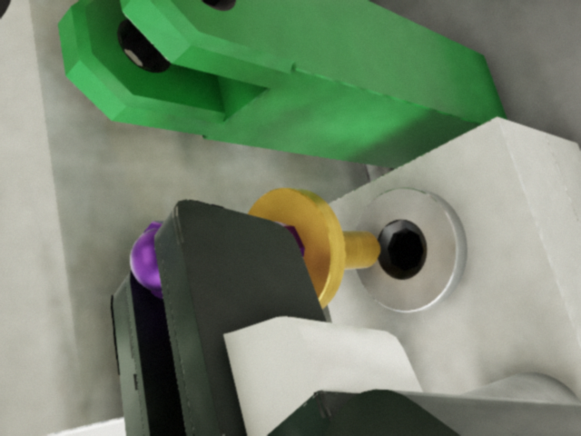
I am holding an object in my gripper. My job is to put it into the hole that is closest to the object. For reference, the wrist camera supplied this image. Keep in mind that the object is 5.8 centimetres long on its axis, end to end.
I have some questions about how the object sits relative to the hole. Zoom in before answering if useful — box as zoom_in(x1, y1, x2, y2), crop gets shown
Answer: zoom_in(260, 110, 490, 340)
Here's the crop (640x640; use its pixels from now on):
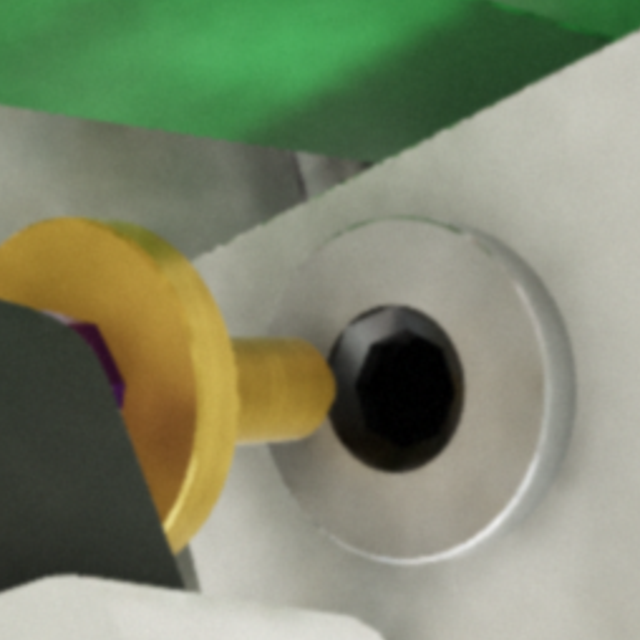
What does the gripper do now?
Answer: Move the object 7.1 mm closer to the camera. Then guide it straight in.
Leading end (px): (311, 386)
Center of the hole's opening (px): (392, 388)
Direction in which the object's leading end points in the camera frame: [0.69, 0.01, 0.72]
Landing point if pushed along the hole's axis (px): (315, 386)
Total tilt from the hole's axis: 2°
